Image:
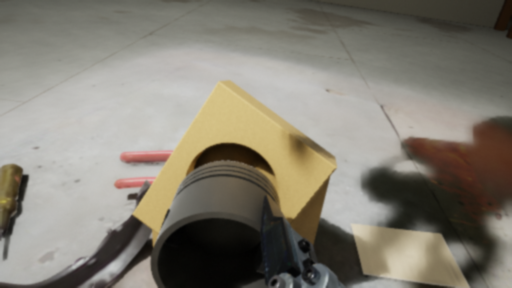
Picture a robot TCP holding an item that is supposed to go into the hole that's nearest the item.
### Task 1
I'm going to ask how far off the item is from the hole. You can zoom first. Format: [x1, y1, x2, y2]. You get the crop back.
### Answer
[140, 98, 330, 288]
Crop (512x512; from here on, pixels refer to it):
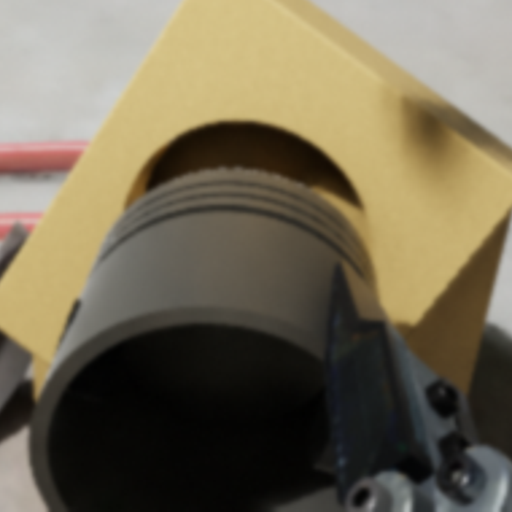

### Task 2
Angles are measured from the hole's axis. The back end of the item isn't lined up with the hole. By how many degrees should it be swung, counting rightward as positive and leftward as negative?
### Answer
-9°

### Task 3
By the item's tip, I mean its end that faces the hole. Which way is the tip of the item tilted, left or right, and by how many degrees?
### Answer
Left, 9 degrees

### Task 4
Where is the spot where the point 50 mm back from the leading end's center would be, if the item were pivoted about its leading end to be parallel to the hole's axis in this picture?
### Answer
x=160, y=407

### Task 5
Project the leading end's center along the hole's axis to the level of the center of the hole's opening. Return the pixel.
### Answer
x=262, y=254

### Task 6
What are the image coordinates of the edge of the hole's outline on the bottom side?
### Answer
x=245, y=366

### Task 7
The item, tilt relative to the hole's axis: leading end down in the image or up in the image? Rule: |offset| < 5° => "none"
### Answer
up

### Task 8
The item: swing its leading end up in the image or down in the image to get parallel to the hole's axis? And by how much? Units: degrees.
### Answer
down, 11°

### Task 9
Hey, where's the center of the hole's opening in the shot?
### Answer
x=243, y=246

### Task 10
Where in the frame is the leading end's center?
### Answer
x=236, y=294

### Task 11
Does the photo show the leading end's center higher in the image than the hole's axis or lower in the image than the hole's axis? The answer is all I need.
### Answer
lower

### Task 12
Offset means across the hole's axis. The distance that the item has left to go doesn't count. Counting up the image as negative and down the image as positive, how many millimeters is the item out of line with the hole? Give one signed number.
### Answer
+1.8 mm
